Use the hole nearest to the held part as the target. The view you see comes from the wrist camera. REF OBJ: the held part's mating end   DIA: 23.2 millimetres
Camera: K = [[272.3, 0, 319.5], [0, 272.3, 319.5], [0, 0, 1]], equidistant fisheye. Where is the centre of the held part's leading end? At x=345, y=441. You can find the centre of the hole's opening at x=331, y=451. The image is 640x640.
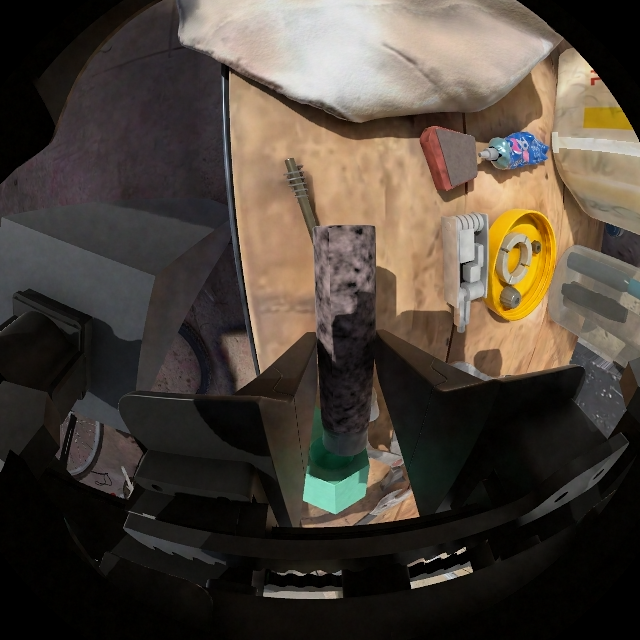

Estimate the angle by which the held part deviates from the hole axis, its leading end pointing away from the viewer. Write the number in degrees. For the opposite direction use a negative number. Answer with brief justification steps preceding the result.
If it were straight, the held part would be seen about 38° from end-on
It's seen about 47° from end-on
Its tail end leans 47 - 38 = 9° away from the viewer, so its leading end points toward the viewer
So: -9
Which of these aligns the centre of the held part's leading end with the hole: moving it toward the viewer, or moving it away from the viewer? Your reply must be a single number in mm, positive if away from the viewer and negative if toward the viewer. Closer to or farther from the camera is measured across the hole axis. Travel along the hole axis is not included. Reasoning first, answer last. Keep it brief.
Leading end at x=345, y=441, hole at x=331, y=451
Gap along the axis ≈ 8.3 mm
Pushed straight in, it lands at x=345, y=451
Its miss has a component of 0.2 px toward the viewer
Scale that way ≈ 1.5 px/mm
Offset = 0.2 / 1.5 = 0.1 mm
So: 0.1
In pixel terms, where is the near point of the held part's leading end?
x=345, y=458
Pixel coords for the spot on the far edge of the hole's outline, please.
x=332, y=434
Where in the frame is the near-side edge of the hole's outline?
x=331, y=470
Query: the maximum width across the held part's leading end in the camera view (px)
45 px
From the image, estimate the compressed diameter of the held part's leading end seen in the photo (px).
30 px
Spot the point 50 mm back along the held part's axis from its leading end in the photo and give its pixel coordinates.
x=345, y=351
